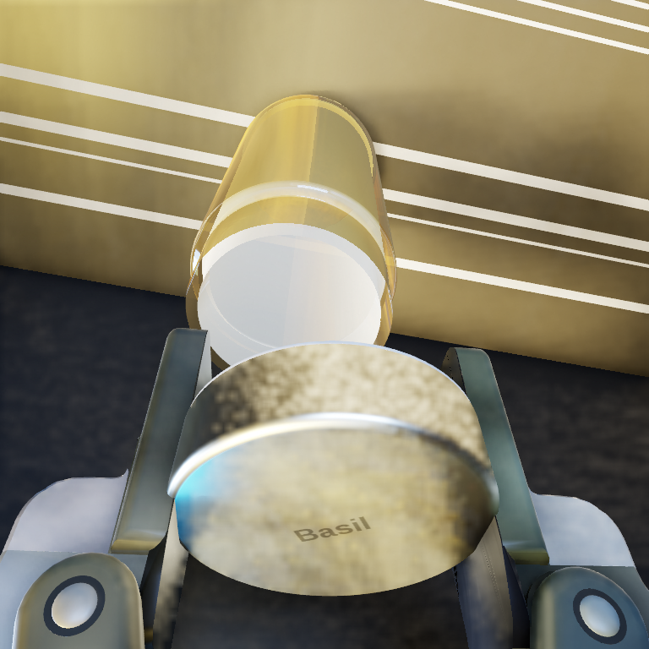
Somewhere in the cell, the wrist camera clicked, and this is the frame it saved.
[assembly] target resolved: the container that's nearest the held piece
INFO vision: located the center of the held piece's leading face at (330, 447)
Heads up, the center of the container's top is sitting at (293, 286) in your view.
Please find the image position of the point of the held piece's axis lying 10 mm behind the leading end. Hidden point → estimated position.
(331, 506)

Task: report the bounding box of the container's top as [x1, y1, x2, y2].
[190, 188, 394, 363]

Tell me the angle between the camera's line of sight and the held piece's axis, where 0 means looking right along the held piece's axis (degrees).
53

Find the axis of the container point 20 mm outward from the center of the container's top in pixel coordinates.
(286, 346)

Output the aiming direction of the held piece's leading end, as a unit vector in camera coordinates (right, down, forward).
[0.00, -0.64, 0.76]

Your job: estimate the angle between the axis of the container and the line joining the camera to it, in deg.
32

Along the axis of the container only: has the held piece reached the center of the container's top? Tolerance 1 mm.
No

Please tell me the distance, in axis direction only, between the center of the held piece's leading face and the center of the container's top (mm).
38.8

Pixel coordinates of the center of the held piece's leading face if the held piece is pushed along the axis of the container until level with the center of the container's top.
(331, 305)

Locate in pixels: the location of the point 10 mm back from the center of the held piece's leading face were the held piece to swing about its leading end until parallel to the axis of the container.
(330, 503)

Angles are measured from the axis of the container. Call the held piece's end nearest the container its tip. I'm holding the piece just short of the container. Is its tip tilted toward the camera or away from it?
Toward the camera.

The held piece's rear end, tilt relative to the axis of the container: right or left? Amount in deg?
1° right

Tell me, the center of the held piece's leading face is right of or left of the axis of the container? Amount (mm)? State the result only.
8.3 mm right

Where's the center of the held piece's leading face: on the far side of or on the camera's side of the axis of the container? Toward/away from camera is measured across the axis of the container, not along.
Far side
